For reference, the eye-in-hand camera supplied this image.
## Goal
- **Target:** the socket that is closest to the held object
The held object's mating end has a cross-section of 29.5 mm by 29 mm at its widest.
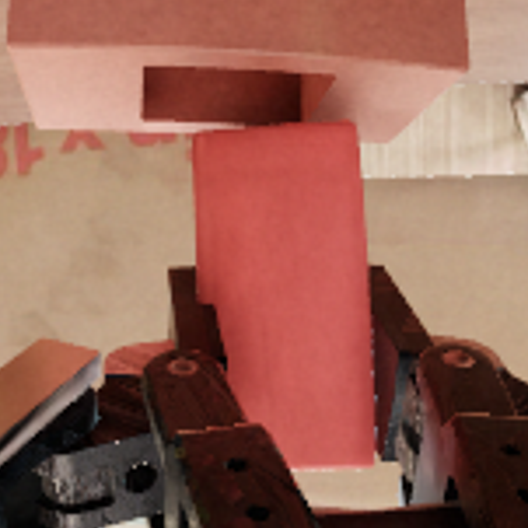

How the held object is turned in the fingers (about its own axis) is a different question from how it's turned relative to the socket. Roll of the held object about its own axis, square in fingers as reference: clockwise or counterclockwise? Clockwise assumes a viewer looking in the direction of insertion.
Counterclockwise
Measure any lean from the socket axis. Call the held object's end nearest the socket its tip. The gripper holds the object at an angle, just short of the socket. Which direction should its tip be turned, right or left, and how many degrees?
Right, 3 degrees
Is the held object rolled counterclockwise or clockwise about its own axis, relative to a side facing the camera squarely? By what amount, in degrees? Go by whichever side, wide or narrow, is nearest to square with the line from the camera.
3 degrees counterclockwise
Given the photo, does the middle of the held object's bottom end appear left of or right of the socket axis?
Right
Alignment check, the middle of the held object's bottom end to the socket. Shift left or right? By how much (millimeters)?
8.8 mm left
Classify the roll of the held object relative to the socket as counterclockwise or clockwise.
Counterclockwise
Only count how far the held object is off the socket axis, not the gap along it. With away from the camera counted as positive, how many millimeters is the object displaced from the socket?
8.9 mm
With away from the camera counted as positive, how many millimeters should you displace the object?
-8.9 mm
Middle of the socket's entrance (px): (231, 99)
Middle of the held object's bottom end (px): (278, 143)
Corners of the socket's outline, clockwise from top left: (142, 64), (338, 75), (302, 128), (140, 120)
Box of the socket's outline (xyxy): [140, 64, 338, 128]
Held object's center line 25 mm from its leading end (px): (285, 274)
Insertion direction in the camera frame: [0.03, -1.00, 0.04]
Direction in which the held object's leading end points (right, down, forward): [-0.03, -1.00, 0.05]
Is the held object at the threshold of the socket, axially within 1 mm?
No
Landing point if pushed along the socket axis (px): (278, 113)
